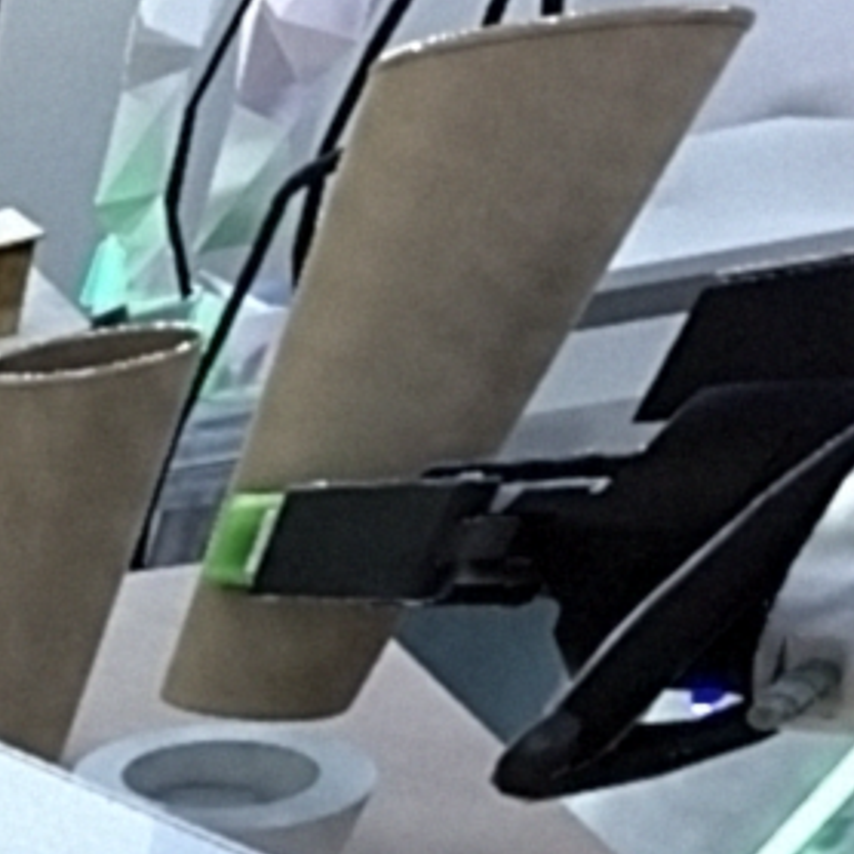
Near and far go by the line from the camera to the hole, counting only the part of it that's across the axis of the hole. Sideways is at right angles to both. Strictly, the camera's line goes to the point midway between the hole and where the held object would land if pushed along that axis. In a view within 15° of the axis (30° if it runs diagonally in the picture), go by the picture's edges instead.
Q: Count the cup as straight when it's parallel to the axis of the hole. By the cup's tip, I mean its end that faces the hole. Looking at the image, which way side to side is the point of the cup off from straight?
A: Left

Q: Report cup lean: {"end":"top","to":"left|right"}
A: {"end":"top","to":"right"}

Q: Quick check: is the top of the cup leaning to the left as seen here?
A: No.

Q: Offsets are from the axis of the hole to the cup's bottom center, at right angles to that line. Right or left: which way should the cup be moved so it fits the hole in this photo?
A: left

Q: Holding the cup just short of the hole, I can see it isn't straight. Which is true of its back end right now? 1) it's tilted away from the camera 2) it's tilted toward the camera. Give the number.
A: 1

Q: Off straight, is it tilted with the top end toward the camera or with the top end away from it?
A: Top away

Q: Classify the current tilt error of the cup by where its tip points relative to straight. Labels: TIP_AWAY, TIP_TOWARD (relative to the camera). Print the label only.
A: TIP_TOWARD
